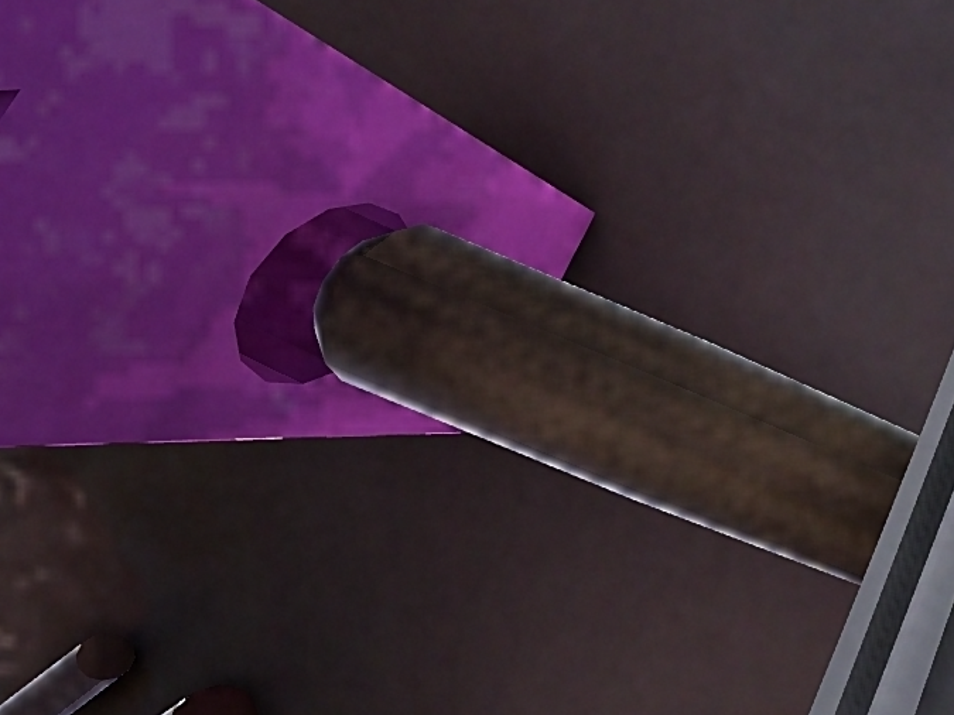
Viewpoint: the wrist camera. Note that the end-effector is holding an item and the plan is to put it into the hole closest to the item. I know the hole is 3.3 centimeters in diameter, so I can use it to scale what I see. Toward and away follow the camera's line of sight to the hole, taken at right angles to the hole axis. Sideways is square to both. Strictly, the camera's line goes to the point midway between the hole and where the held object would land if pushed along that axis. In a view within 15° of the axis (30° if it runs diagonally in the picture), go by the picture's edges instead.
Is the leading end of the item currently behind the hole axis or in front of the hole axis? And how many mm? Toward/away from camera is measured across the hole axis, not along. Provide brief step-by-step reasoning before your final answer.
Leading end at x=363, y=289, hole at x=335, y=294
Gap along the axis ≈ 2.7 mm
Pushed straight in, it lands at x=351, y=283
Its miss has a component of 6.4 px away from the viewer
Scale that way ≈ 4.31 px/mm
Offset = 6.4 / 4.31 = 1.5 mm
So: 1.5 mm behind

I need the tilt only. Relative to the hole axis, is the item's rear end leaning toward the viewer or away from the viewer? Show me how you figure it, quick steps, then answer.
Leading end at x=363, y=289
50 mm back along its center line: x=631, y=400
If it were straight, that would be at x=618, y=407
The difference has a component of 8.8 px away from the viewer
At about 2.14 px/mm, that's 8.8 / 2.14 = 4.1 mm
Its rear end leans asin(4.1 / 50) = 5° that way, so its leading end points toward the viewer
So: Away

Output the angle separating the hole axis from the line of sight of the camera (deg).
51

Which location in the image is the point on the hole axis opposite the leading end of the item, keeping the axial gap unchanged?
x=348, y=300
